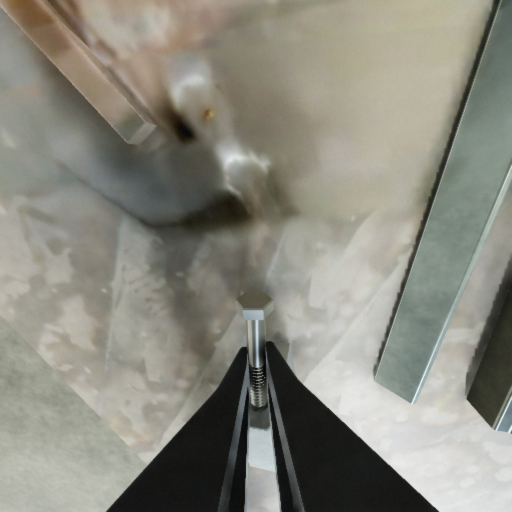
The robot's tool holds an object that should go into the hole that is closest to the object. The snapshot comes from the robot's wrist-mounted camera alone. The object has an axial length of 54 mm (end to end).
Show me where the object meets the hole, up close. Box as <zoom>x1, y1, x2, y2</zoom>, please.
<zoom>170, 340, 280, 450</zoom>
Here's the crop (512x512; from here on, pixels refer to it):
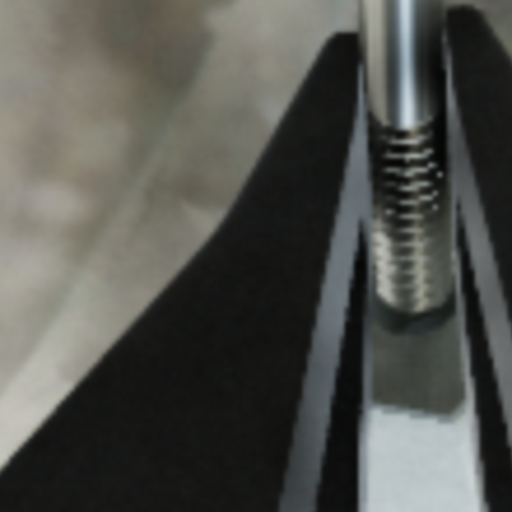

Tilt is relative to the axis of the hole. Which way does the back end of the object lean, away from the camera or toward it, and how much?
Toward the camera, 4 degrees.

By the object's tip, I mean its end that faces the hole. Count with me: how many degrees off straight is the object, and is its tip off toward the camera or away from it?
4 degrees, away from the camera.
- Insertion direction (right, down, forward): [0.20, 0.92, 0.34]
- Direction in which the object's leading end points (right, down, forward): [0.04, 0.93, 0.37]
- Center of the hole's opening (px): (416, 286)

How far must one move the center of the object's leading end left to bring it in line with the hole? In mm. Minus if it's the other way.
0
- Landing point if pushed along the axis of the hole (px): (420, 303)
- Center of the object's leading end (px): (414, 282)

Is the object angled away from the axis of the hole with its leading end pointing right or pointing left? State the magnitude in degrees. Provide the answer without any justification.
Left, 9°

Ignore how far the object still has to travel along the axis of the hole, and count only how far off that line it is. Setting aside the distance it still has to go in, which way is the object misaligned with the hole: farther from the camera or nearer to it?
Nearer

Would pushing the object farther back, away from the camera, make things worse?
No
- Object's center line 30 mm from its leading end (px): (403, 43)
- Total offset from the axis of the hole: 2 mm
